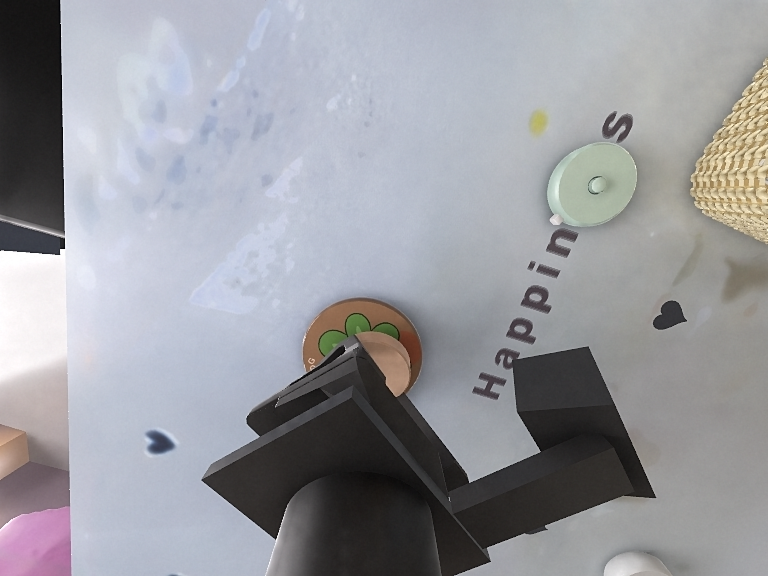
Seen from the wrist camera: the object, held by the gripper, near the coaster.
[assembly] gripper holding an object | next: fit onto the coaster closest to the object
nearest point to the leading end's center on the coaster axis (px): (360,362)
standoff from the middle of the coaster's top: 5.8 mm
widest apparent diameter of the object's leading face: 73 px
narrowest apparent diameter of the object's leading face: 60 px
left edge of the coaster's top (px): (302,345)
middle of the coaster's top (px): (361,358)
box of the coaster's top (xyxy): [302, 300, 422, 410]
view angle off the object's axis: 38°
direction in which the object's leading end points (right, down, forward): [0.07, -0.35, 0.93]
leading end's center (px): (373,362)

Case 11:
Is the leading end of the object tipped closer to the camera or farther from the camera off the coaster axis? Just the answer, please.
closer

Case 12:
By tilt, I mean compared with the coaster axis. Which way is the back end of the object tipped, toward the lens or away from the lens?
Away from the lens

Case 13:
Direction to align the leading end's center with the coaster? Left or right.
left
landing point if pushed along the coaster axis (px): (373,358)
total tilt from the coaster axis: 7°
